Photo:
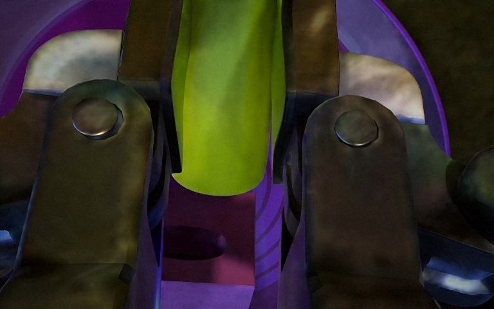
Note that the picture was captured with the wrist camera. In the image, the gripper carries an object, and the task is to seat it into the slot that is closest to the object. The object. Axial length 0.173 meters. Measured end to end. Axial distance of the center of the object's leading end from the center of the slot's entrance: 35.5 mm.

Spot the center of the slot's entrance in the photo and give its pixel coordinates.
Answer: (185, 242)
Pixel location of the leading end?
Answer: (215, 190)
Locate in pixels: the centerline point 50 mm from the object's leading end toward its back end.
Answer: (229, 48)
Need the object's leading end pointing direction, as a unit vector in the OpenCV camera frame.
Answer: [-0.09, 0.58, 0.81]
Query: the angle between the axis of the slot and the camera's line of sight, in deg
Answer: 27 deg
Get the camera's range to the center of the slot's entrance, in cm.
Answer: 18.3 cm
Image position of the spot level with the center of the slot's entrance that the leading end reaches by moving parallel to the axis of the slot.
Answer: (208, 251)
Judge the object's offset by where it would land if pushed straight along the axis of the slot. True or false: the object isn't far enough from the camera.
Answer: True
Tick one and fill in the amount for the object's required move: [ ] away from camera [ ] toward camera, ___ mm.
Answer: Away from camera, 2.4 mm
